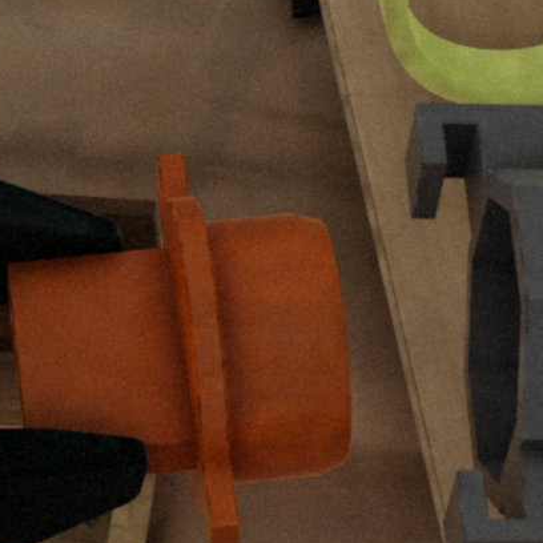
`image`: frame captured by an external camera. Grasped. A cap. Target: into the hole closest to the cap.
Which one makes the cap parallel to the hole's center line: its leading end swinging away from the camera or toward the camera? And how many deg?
Away, 1°
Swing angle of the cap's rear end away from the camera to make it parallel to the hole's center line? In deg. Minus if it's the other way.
-1
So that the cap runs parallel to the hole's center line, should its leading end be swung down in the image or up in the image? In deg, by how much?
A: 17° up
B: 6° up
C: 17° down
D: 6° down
D
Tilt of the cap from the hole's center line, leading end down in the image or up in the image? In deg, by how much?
Up, 6°
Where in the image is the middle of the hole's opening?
[493, 339]
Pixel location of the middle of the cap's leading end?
[332, 341]
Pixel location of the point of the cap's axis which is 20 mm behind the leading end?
[196, 355]
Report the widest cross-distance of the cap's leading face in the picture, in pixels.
250 px
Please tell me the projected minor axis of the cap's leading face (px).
29 px
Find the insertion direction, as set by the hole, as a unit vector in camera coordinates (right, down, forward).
[0.99, 0.01, 0.12]
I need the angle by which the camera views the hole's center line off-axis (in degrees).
79°
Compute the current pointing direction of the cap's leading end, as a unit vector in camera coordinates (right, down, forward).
[0.99, -0.10, 0.11]
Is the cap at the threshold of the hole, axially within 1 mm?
No
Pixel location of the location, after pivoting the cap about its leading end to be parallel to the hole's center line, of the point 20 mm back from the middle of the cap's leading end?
[195, 340]
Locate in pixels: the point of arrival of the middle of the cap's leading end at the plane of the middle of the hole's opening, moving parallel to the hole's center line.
[493, 342]
